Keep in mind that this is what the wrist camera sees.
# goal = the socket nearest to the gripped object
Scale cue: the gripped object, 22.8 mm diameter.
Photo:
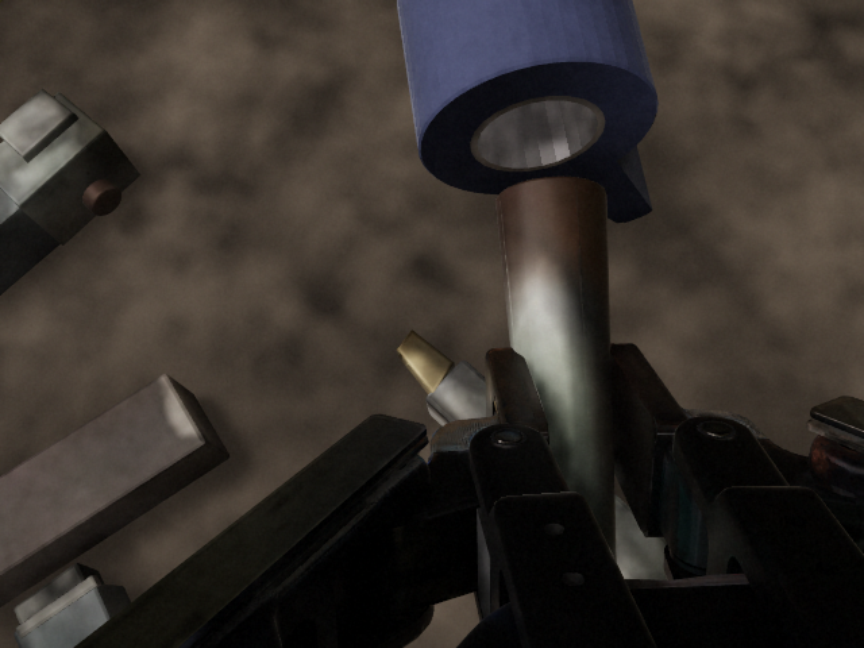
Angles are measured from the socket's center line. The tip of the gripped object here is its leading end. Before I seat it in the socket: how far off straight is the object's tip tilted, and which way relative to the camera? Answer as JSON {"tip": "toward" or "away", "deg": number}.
{"tip": "toward", "deg": 5}
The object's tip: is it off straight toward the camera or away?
Toward, by 5°.
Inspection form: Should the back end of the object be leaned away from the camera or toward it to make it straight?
The back end should be leaned 5° toward the camera.
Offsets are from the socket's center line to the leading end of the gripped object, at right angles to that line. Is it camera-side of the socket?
No.
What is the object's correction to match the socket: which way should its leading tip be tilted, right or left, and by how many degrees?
Left, 7 degrees
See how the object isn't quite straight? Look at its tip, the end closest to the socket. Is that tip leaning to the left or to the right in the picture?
Right
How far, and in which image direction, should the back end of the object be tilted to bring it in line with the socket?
7° to the right
